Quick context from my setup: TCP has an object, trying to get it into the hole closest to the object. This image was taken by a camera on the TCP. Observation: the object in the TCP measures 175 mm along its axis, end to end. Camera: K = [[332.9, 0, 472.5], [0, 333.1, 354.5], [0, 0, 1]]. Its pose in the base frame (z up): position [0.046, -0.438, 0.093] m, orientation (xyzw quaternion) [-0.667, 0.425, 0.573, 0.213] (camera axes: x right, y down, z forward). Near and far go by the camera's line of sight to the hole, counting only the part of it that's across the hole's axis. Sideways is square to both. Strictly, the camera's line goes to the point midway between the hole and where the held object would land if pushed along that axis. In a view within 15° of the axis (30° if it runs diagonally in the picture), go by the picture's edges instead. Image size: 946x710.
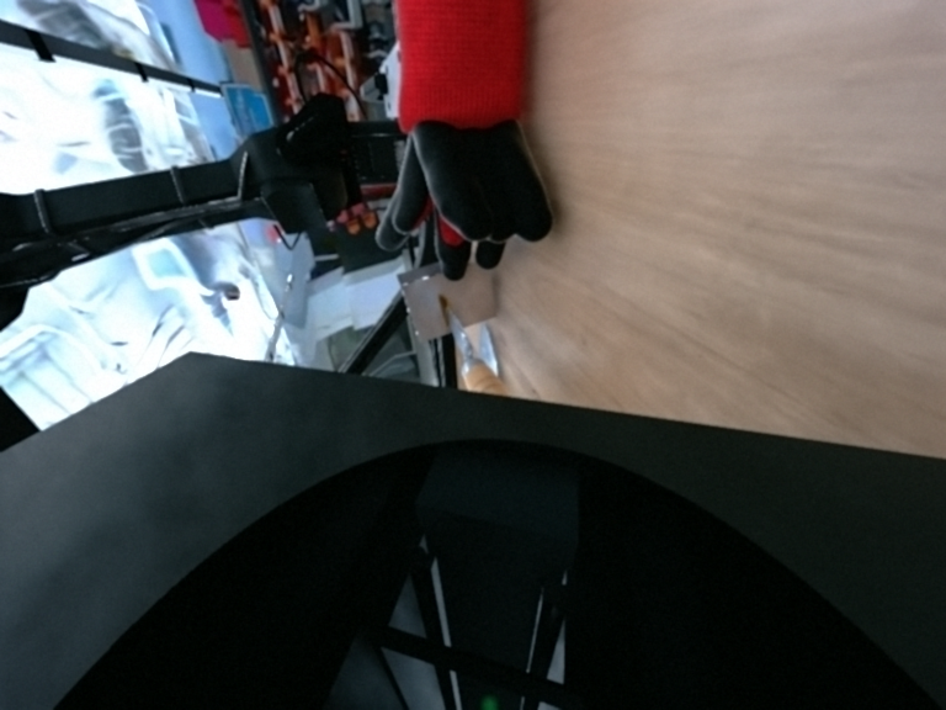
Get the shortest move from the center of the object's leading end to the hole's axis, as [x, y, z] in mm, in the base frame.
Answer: [-0.5, 0.0, -1.7]

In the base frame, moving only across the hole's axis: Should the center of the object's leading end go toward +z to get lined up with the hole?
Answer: no

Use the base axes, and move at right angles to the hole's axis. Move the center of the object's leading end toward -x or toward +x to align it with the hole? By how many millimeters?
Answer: 0 mm

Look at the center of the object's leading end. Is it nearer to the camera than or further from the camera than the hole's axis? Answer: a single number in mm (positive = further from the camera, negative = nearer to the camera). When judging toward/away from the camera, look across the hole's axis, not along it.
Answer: -1

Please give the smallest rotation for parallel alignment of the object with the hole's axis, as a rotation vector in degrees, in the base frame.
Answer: [0, 0, -3]

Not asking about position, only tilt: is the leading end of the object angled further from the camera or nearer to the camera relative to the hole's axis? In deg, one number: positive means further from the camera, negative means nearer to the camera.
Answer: 3

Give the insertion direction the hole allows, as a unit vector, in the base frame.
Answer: [0.00, 1.00, 0.00]
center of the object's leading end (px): [446, 311]
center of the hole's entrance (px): [447, 310]
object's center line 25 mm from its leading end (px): [455, 325]
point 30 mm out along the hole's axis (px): [458, 329]
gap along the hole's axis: 2 mm
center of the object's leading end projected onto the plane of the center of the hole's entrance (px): [445, 310]
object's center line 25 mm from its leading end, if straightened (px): [455, 327]
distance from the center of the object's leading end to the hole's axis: 2 mm
